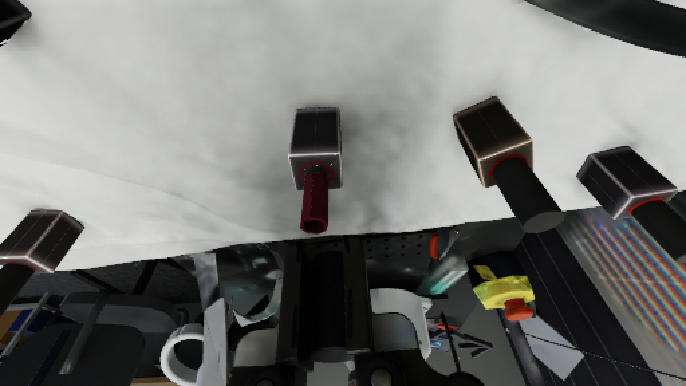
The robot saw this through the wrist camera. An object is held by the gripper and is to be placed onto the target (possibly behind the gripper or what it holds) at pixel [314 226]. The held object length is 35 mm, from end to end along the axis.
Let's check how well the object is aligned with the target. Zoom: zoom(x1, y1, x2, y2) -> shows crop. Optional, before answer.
zoom(220, 136, 470, 386)
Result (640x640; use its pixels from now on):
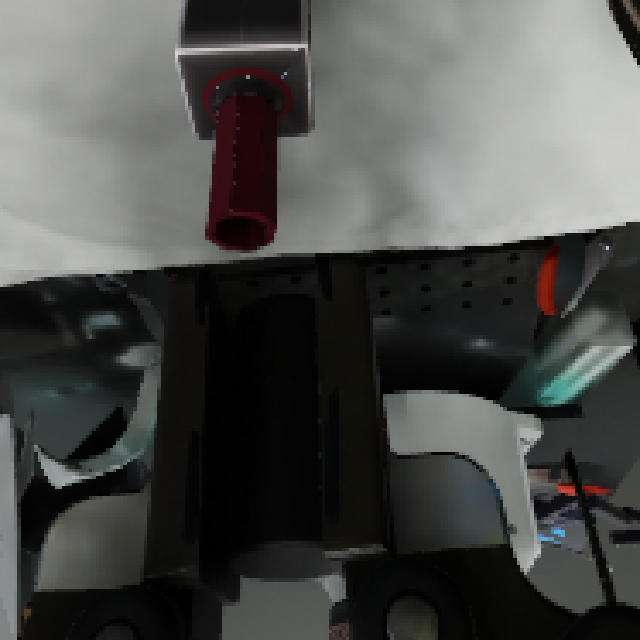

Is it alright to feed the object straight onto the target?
Not yet. Swing the object's tail end 4 deg farther from the camera, pivoting on its leading end. Shift the object 8 mm left and 3 mm closer to the camera. Then slide it straight on.

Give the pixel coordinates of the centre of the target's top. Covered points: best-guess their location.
(240, 232)

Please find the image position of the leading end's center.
(286, 321)

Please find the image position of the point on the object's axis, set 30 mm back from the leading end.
(290, 522)

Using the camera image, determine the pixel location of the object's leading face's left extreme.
(234, 322)

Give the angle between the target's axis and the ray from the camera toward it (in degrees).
55 deg

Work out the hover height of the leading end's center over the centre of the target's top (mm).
15 mm

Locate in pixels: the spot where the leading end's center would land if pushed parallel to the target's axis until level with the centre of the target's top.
(285, 242)

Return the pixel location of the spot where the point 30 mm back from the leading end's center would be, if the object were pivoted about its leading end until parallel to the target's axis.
(290, 526)

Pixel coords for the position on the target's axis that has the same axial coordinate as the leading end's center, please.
(238, 312)
